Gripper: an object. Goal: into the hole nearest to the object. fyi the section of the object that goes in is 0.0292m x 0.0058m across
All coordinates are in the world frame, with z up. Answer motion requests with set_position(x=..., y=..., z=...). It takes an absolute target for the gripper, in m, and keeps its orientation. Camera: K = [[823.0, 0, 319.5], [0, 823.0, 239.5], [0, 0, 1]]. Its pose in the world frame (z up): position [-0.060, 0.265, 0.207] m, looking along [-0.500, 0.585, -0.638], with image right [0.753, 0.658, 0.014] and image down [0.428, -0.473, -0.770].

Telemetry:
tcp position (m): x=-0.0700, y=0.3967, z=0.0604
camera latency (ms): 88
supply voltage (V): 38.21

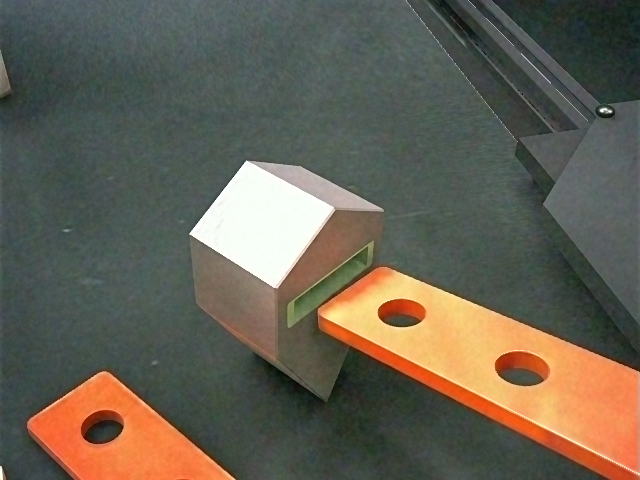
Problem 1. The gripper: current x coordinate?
-0.0700 m
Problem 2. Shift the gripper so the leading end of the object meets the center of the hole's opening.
set_position(x=-0.0753, y=0.3960, z=0.0623)
